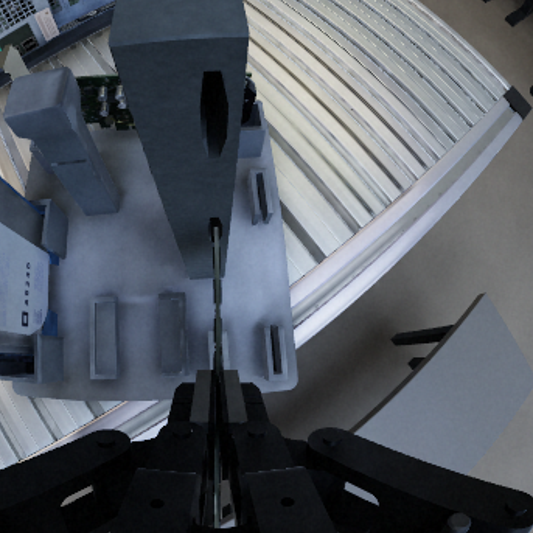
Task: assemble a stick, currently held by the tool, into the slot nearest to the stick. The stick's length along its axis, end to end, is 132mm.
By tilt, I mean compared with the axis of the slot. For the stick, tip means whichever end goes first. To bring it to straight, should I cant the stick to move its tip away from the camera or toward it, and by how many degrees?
Tip away from the camera, 2°
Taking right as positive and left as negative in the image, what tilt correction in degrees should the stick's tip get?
-3°
